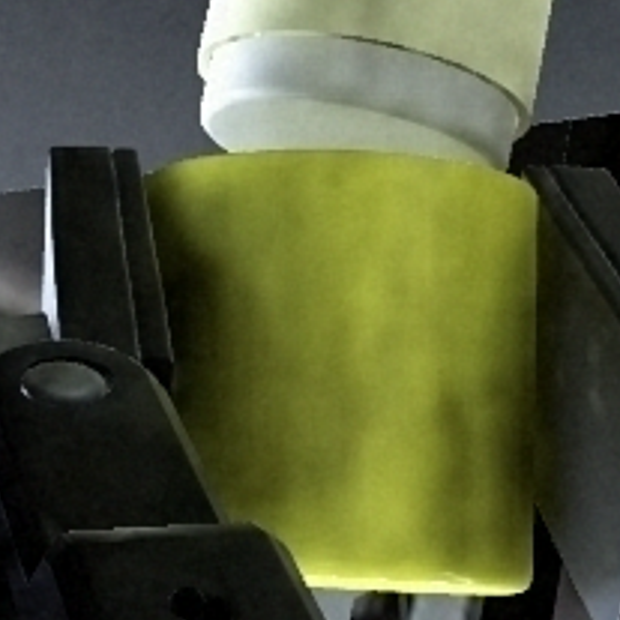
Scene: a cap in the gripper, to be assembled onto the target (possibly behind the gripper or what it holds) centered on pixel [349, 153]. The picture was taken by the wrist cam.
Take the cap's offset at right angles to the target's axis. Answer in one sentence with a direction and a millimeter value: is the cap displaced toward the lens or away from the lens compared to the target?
It is displaced 4.8 mm toward the lens.
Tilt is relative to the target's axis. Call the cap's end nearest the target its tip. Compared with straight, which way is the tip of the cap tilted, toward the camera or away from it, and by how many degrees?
Toward the camera, 4°
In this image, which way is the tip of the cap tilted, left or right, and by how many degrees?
Left, 10 degrees
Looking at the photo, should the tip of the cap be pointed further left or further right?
It should be pointed further right.
